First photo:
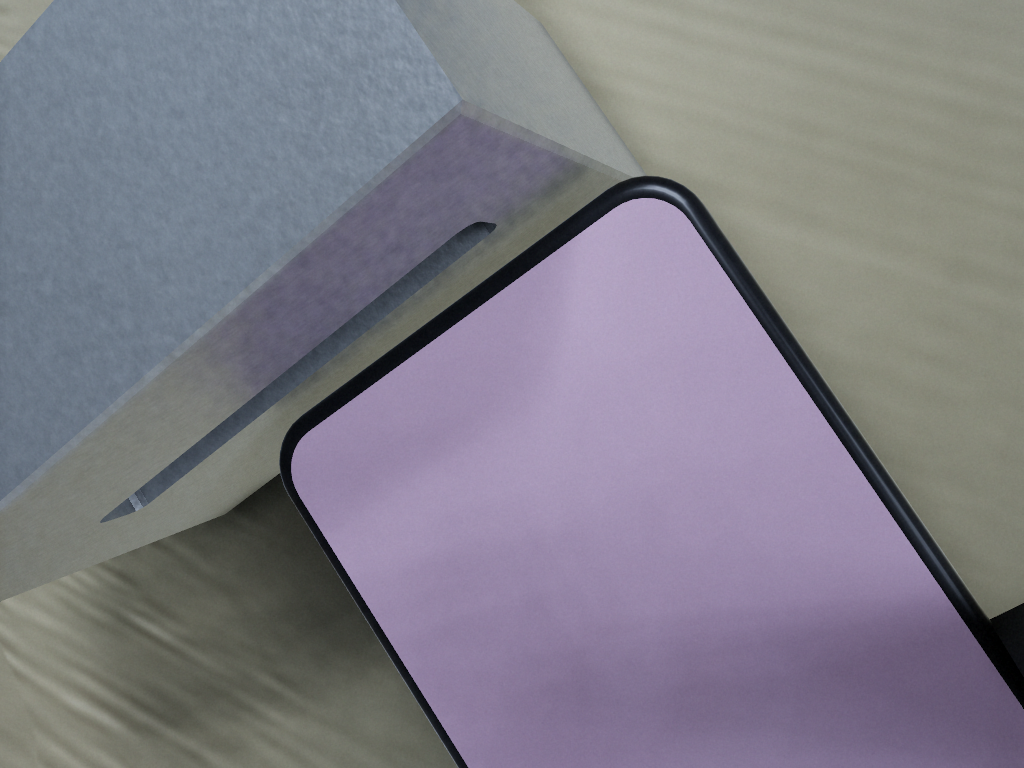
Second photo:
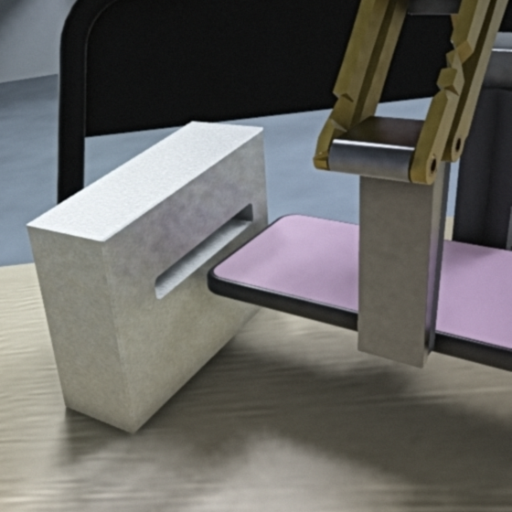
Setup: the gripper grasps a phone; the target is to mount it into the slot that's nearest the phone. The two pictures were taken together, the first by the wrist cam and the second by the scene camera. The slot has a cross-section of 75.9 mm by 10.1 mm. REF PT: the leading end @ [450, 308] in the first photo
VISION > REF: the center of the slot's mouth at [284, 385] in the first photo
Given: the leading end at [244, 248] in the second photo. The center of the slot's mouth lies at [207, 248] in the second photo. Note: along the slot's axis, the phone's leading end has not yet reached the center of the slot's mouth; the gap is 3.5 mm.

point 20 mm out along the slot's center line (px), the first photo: [359, 504]
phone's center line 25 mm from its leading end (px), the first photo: [546, 455]
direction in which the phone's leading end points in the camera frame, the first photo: [-0.54, -0.83, 0.08]
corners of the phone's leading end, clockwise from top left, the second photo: [203, 271], [281, 213], [281, 229], [204, 288]
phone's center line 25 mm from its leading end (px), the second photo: [297, 260]
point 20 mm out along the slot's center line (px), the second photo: [250, 257]
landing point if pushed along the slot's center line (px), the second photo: [237, 247]
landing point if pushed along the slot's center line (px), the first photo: [437, 288]
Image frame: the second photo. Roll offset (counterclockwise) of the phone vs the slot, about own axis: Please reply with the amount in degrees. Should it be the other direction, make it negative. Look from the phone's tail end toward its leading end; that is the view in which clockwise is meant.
-3
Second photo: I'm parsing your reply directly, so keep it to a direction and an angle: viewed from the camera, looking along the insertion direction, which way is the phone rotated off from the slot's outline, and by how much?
clockwise 3°
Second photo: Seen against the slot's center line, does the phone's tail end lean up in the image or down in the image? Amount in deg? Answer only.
1 degree down
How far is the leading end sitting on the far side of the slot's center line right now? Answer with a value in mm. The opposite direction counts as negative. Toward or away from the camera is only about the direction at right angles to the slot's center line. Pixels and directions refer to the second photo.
25.5
